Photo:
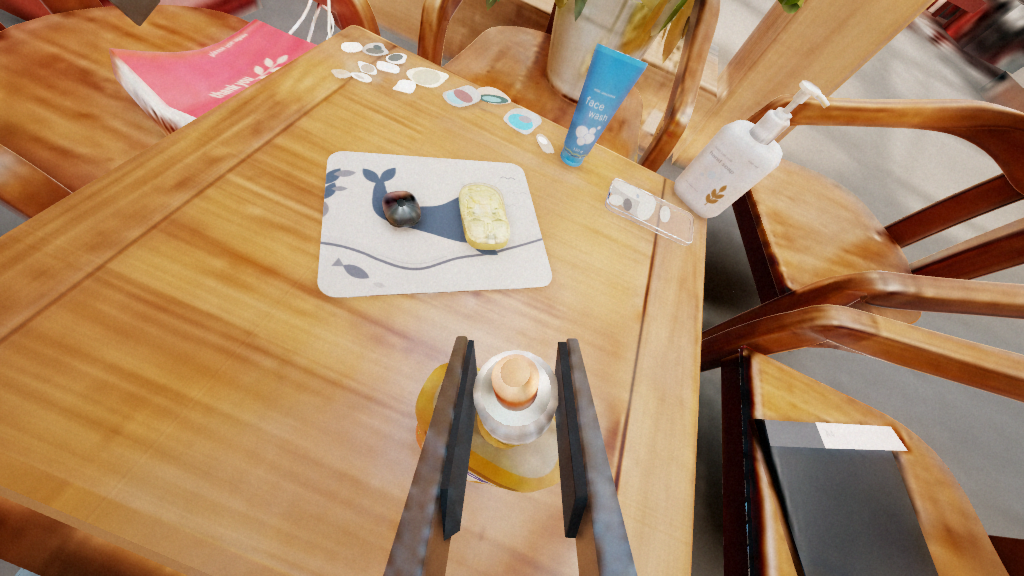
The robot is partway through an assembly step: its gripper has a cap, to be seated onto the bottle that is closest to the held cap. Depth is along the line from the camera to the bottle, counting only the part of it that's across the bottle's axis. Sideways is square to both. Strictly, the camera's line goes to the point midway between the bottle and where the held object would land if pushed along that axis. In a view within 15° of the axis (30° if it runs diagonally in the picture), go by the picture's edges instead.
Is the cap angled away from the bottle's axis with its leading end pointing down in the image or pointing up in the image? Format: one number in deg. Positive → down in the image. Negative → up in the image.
+12
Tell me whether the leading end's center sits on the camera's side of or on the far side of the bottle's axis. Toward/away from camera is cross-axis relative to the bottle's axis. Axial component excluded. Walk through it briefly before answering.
Leading end at (516, 403), bottle at (513, 412)
Gap along the axis ≈ 5.4 mm
Pushed straight on, it lands at (513, 405)
Its miss has a component of 3.7 px away from the camera
Scale that way ≈ 2.35 px/mm
Offset = 3.7 / 2.35 = 1.6 mm
Answer: Far side
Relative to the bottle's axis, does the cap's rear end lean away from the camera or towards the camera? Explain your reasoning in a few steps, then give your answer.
Leading end at (516, 403)
30 mm back along its center line: (515, 378)
If it were straight, that would be at (540, 387)
The difference has a component of 15.8 px towards the camera
At about 2.88 px/mm, that's 15.8 / 2.88 = 5.5 mm
Its rear end leans asin(5.5 / 30) = 11° that way, so its leading end points away from the camera
Answer: Towards
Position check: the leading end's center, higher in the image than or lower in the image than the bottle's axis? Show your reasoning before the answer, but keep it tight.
Leading end at (516, 403), bottle at (513, 412)
Gap along the axis ≈ 5.4 mm
Pushed straight on, it lands at (513, 405)
Its miss has a component of 6.6 px up in the image
Scale that way ≈ 2.53 px/mm
Offset = 6.6 / 2.53 = 2.6 mm
Answer: Higher
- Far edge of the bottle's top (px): (537, 397)
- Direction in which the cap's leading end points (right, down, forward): [0.02, 0.55, 0.83]
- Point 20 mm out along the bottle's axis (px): (526, 405)
